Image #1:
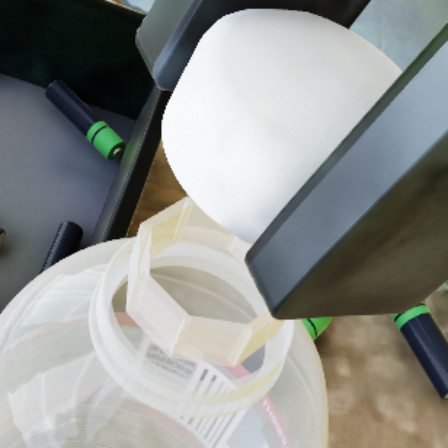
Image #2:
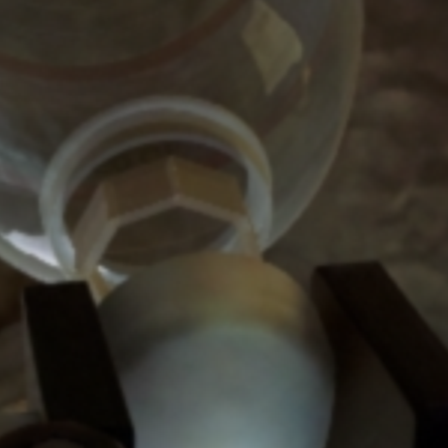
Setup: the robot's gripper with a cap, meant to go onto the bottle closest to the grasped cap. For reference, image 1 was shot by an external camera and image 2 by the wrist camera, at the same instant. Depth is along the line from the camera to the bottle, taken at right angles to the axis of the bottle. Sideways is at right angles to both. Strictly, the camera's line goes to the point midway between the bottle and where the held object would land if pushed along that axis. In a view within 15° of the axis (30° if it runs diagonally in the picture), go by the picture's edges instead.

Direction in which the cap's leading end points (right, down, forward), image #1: [-0.32, 0.54, 0.78]
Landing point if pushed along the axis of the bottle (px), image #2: (175, 260)
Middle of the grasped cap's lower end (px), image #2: (197, 361)
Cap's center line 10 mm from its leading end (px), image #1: (322, 94)
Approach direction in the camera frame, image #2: [-0.03, -0.71, 0.70]
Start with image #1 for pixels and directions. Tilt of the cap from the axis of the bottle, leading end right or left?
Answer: Left
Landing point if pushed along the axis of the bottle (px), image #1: (231, 261)
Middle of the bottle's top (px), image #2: (171, 273)
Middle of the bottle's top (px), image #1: (217, 262)
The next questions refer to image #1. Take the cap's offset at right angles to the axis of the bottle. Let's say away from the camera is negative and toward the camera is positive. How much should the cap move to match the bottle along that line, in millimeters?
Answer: +1.0 mm
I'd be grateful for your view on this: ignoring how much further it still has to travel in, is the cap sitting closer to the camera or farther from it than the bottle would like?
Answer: farther
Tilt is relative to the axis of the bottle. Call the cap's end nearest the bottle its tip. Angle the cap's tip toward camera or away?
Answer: away
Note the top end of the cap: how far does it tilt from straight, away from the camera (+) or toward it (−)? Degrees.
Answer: 4°
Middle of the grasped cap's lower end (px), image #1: (277, 163)
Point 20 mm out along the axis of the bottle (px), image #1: (269, 148)
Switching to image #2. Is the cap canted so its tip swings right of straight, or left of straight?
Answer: Left
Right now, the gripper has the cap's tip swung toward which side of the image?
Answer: Left
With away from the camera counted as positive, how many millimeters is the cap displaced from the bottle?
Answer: -1.7 mm
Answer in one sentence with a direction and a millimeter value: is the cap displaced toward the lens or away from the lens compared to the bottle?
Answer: It is displaced 1.7 mm toward the lens.
